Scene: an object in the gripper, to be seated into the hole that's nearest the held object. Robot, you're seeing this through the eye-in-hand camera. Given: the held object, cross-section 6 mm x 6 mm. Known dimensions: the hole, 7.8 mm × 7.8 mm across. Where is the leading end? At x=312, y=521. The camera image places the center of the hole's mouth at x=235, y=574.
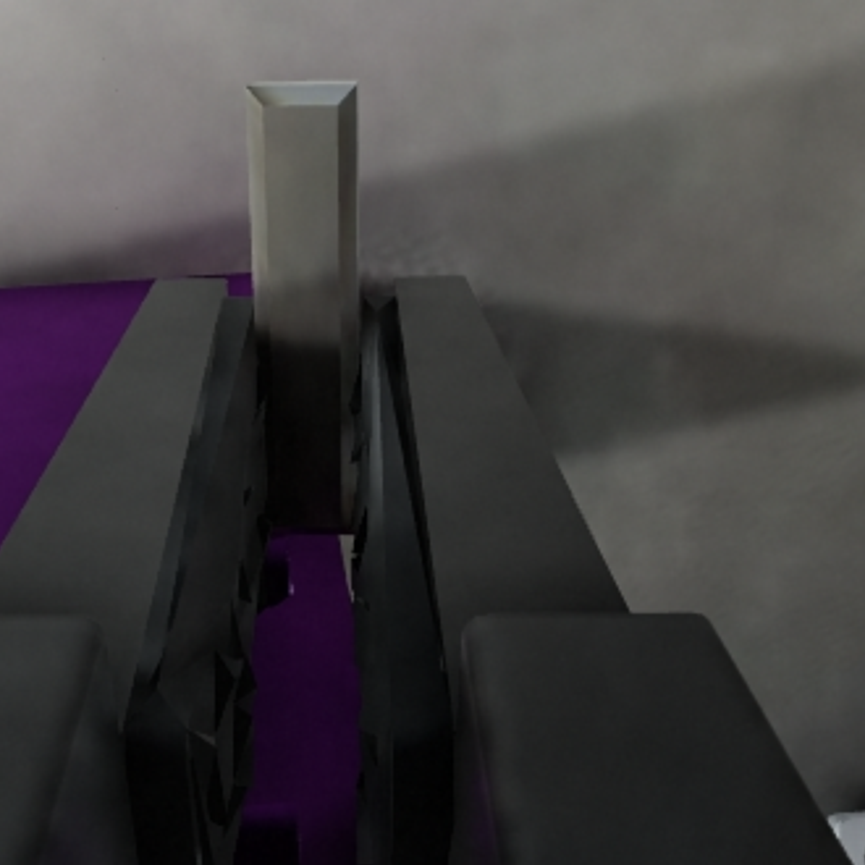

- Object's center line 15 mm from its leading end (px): x=307, y=290
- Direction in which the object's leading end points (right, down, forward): [0.01, 0.93, 0.35]
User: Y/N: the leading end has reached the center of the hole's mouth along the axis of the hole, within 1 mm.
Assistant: No
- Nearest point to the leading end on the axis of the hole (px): x=227, y=491
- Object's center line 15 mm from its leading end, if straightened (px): x=303, y=305
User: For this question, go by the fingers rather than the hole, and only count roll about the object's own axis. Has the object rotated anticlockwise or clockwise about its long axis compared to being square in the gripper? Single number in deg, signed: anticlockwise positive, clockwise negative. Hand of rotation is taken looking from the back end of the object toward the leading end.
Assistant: -2
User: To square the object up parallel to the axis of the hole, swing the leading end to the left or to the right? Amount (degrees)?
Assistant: 1 deg right
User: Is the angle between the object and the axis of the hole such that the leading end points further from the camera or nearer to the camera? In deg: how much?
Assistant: 10 deg nearer
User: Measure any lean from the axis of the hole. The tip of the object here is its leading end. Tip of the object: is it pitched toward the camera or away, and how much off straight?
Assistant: Toward, 10°
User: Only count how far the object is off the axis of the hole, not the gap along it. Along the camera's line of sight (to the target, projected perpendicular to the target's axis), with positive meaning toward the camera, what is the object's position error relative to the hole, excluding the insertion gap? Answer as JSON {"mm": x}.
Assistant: {"mm": 4.2}
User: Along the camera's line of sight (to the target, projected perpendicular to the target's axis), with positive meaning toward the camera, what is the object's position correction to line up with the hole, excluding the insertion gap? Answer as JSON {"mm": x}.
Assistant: {"mm": -4.2}
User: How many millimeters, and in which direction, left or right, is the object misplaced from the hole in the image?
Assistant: 5.4 mm, right
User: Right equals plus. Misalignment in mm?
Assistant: 5.4 mm
